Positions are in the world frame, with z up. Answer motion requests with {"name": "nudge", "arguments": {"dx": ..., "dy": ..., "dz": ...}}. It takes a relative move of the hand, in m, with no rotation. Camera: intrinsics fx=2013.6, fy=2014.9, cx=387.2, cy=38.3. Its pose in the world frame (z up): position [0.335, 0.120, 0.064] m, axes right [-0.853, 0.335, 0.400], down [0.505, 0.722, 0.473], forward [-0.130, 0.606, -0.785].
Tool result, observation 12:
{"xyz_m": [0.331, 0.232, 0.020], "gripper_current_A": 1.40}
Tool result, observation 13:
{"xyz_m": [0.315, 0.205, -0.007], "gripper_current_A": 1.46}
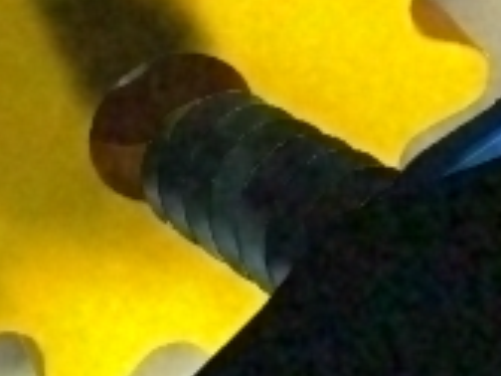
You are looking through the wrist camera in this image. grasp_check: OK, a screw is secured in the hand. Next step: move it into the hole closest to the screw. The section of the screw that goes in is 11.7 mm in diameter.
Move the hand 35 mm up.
{"name": "nudge", "arguments": {"dx": 0.000, "dy": 0.000, "dz": 0.035}}

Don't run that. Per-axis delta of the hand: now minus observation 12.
[-0.016, -0.027, -0.027]

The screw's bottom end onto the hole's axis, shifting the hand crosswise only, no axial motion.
{"name": "nudge", "arguments": {"dx": 0.001, "dy": 0.000, "dz": 0.000}}
